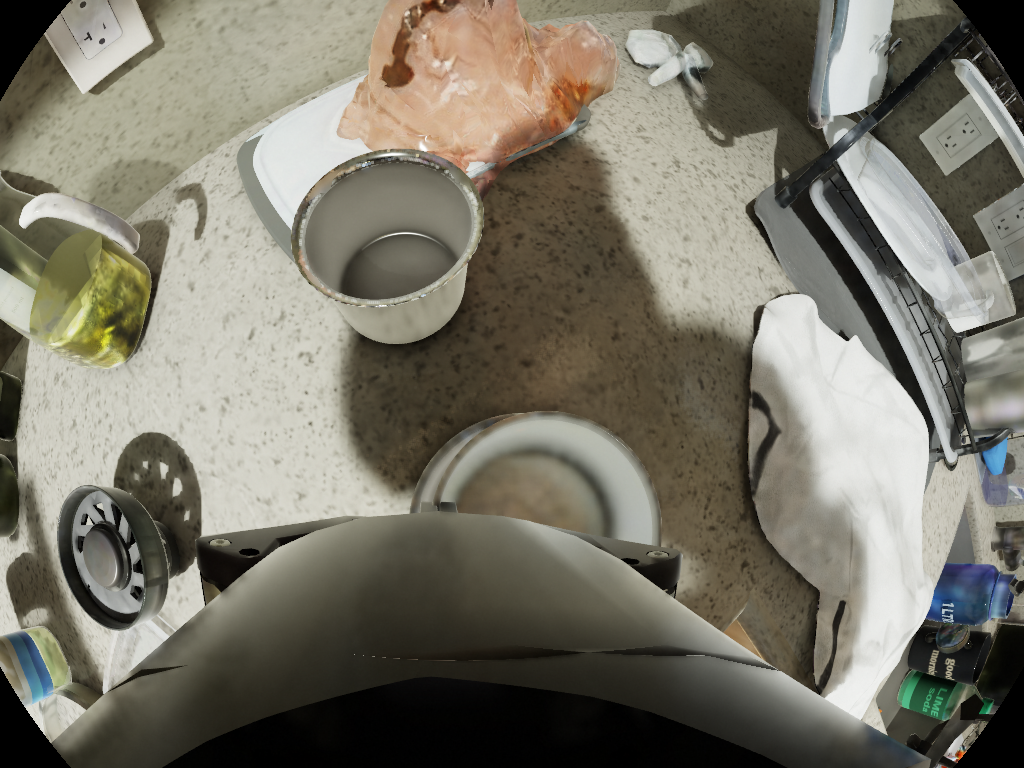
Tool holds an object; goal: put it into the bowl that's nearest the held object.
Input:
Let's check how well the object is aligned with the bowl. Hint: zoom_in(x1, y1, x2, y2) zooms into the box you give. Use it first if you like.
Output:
zoom_in(350, 320, 710, 680)
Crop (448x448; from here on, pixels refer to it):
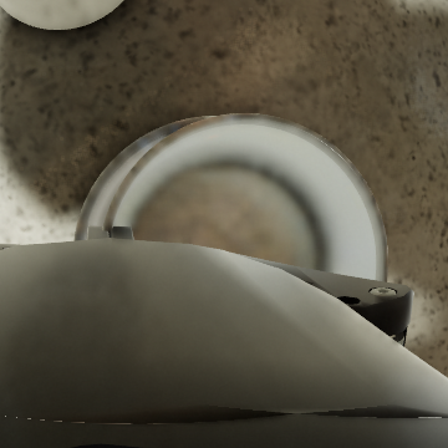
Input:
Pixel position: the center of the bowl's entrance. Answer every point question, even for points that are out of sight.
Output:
(220, 259)
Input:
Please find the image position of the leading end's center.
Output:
(224, 262)
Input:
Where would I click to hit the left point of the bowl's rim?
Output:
(79, 258)
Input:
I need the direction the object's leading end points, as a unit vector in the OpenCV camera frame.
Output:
[-0.24, 0.34, 0.91]
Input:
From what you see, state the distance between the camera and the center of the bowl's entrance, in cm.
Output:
23.3 cm
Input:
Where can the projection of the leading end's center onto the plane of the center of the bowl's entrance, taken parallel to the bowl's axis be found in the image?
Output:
(219, 259)
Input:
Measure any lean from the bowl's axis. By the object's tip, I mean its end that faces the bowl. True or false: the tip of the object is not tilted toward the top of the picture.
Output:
True
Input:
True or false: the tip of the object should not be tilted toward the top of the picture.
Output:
False
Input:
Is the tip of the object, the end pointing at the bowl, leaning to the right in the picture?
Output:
No
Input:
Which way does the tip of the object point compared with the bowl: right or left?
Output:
Left
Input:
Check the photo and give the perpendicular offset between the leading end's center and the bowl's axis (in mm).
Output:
0 mm
